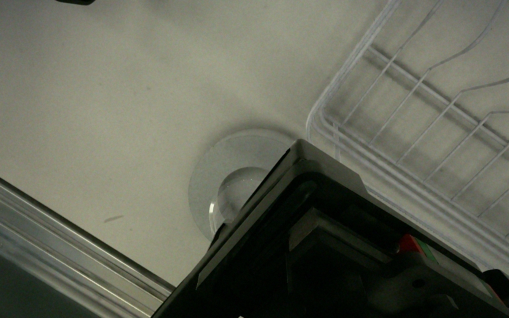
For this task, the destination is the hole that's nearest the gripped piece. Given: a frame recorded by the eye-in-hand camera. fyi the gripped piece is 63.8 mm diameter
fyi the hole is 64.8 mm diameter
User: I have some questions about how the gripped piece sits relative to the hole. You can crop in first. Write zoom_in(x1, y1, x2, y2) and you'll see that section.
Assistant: zoom_in(190, 150, 320, 280)
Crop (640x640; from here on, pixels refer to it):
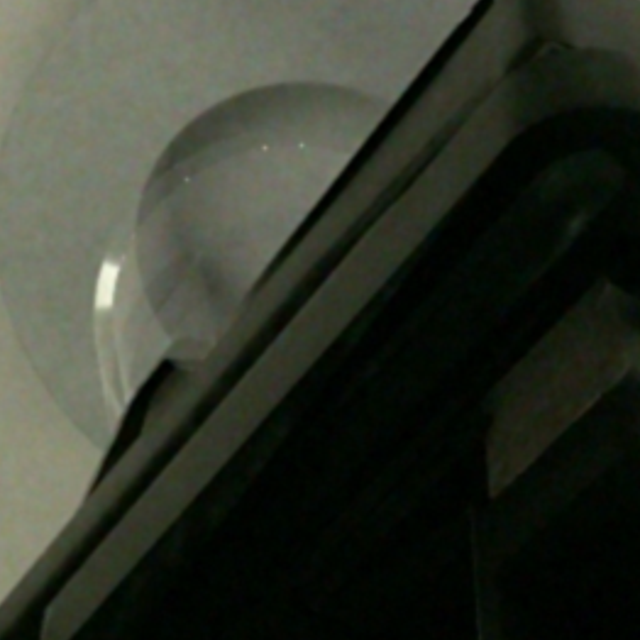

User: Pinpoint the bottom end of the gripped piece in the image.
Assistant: (289, 312)

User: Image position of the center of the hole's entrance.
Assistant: (310, 252)

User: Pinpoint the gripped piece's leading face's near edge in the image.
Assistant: (340, 132)

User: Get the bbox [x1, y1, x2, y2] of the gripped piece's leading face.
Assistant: [95, 129, 479, 484]

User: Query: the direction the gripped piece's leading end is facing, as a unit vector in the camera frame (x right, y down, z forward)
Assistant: [-0.12, -0.25, 0.96]

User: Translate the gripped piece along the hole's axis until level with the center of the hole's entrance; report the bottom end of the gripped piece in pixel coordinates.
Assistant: (307, 252)

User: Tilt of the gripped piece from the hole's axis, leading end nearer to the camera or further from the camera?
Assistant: further

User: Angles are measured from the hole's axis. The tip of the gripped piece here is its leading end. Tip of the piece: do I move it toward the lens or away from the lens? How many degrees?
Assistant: Toward the lens, 5°

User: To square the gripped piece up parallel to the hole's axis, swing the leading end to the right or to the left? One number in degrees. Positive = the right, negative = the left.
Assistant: +12
